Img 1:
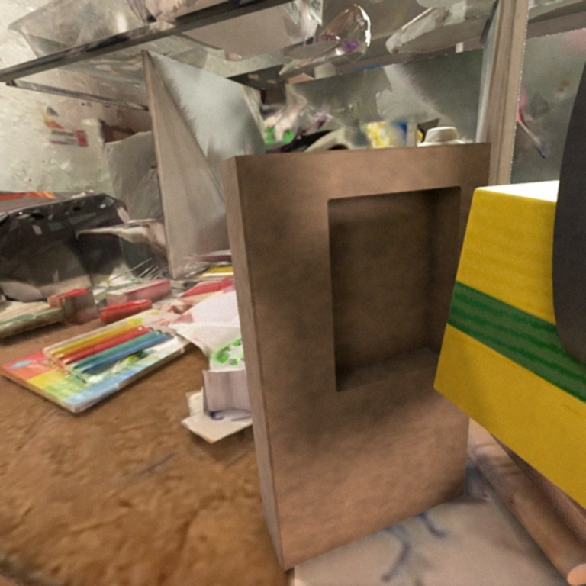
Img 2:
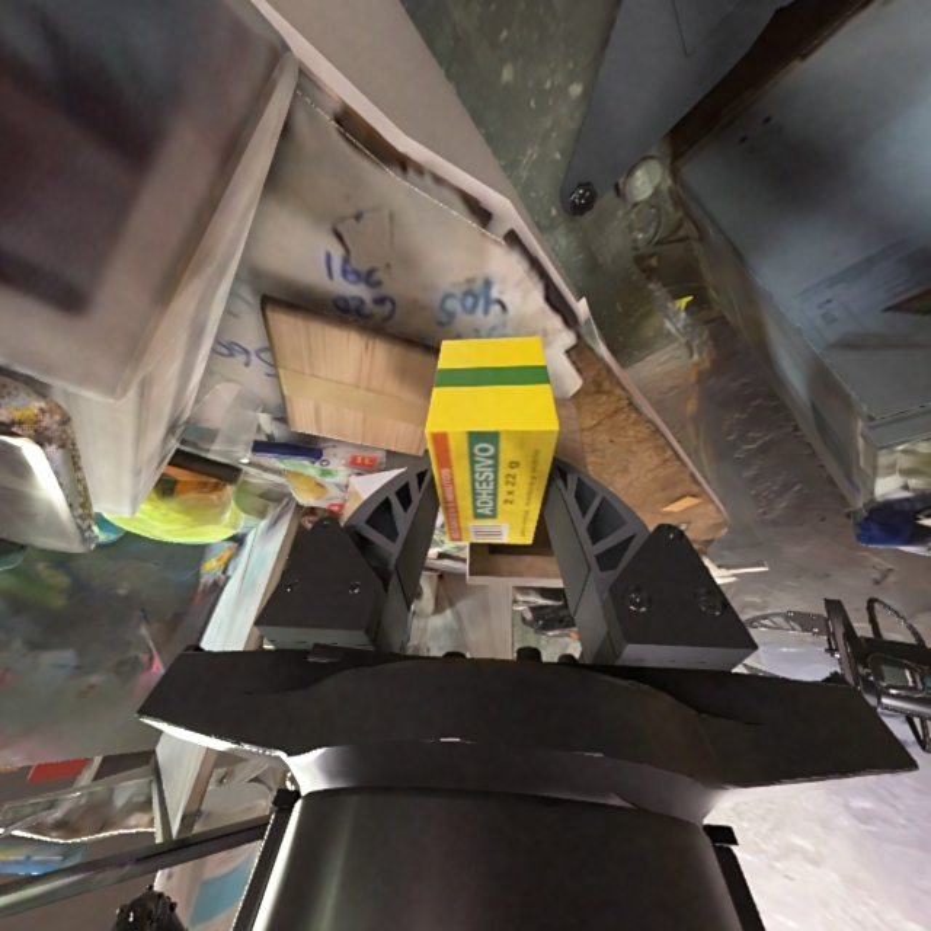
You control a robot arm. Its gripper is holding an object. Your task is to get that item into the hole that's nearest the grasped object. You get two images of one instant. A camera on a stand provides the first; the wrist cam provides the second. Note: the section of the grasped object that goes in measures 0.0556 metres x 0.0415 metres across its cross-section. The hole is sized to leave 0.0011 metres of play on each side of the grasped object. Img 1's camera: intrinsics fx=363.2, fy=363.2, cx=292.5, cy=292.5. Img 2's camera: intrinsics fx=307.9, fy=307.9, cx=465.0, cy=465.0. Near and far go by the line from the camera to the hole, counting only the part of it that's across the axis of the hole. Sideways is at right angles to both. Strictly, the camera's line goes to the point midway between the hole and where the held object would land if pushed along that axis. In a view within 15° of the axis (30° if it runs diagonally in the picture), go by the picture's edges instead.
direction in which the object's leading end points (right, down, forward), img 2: [0.07, 0.64, 0.76]
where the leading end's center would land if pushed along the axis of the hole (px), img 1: [458, 273]
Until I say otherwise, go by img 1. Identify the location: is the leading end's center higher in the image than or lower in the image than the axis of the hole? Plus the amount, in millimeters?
higher, 10.9 mm
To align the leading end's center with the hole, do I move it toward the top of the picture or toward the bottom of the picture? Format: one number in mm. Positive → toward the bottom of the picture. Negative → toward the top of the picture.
10.9
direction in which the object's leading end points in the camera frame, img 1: [-0.45, -0.38, 0.81]
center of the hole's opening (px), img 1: [397, 291]
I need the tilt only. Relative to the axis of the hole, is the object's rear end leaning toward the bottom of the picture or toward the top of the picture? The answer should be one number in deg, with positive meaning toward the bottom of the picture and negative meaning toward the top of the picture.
6
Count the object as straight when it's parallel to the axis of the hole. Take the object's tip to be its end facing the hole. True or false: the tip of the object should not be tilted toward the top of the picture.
True
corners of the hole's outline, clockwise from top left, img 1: [327, 198], [461, 185], [451, 361], [336, 392]
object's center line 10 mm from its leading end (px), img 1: [539, 300]
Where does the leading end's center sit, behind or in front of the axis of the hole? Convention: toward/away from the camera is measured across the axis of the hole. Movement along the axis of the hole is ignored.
behind
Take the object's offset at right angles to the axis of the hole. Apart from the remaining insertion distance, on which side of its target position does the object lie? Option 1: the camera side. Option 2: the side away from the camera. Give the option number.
2
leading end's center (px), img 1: [503, 286]
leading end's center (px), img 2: [489, 497]
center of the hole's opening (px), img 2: [524, 507]
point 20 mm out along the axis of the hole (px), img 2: [531, 493]
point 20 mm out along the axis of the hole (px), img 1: [445, 310]
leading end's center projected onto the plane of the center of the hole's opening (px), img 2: [486, 508]
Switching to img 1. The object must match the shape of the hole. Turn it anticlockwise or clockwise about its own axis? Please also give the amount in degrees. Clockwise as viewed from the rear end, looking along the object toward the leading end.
anticlockwise, 1°
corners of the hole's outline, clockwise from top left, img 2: [487, 465], [554, 468], [566, 557], [488, 554]
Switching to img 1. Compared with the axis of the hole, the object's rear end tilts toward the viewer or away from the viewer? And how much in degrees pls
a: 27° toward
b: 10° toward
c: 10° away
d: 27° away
c
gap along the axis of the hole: 16.7 mm
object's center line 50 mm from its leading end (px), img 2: [488, 431]
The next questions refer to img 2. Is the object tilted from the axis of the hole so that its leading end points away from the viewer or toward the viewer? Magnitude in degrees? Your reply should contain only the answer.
toward, 6°
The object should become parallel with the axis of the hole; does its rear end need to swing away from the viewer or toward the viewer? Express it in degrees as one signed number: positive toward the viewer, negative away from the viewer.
6
